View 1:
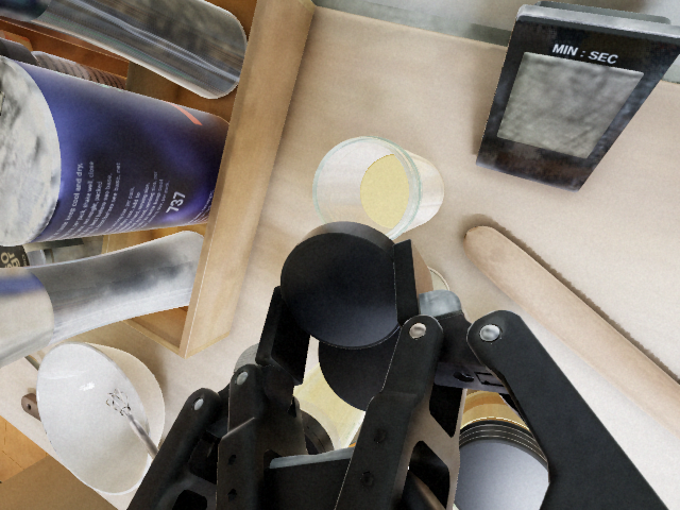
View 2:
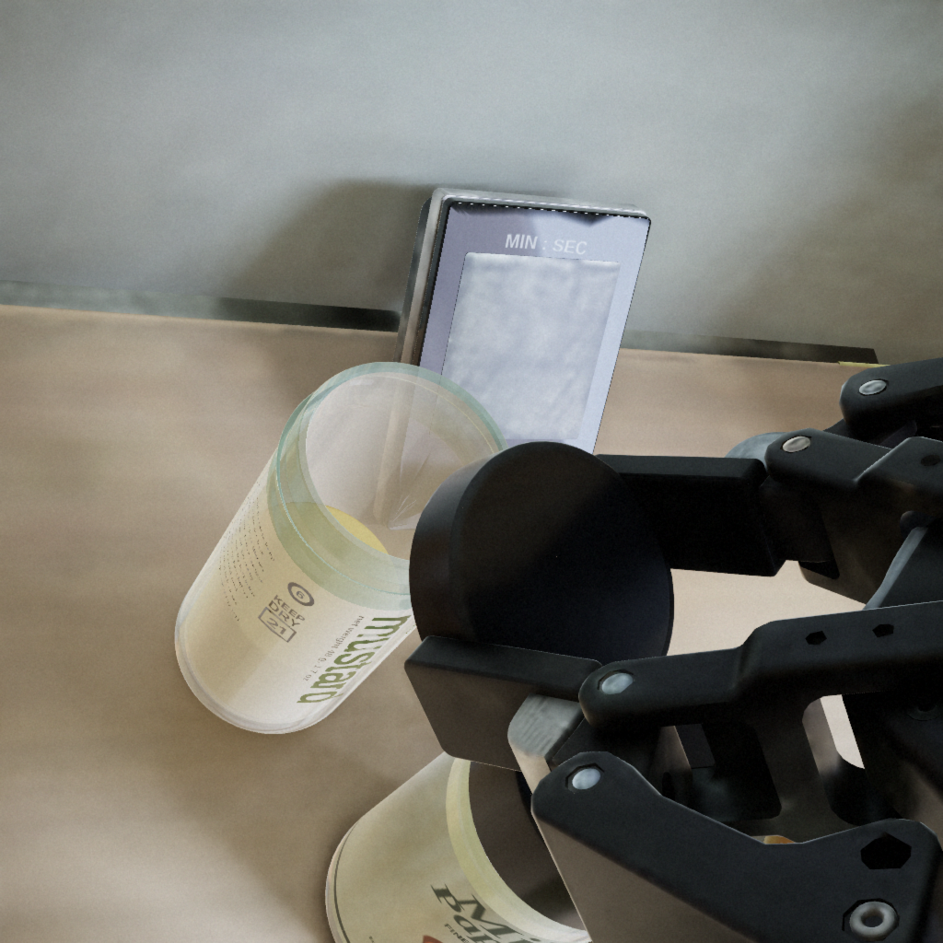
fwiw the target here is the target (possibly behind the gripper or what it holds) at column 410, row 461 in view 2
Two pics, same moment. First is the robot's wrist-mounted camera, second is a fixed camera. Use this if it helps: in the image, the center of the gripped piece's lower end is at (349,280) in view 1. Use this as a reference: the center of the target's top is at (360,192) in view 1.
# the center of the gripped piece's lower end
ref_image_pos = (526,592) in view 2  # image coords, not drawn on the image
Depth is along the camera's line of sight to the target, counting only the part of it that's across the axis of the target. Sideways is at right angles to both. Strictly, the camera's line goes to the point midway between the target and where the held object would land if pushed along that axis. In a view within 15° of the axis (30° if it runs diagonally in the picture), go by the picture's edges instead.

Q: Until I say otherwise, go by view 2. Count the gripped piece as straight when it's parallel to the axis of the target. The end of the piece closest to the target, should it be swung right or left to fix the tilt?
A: It should be swung right.
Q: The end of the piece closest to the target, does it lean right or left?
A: It leans left.
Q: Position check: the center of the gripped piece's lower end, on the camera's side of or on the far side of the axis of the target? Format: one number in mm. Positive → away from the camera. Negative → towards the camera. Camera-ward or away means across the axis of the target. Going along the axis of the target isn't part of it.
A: -14
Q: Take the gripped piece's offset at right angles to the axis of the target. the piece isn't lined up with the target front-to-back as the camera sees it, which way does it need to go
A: back, away from the camera
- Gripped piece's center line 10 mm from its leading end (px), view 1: (343,292)
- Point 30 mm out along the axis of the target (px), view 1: (332,192)
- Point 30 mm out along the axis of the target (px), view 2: (471,384)
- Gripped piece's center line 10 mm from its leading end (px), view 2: (561,582)
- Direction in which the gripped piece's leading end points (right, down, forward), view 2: [-0.58, 0.25, 0.78]
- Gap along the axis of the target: 14 mm
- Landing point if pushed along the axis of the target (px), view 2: (495,621)
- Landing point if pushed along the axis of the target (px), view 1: (360,273)
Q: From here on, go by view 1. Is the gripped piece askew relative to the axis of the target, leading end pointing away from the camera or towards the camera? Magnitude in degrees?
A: Away, 1°
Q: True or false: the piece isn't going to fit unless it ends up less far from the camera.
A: True
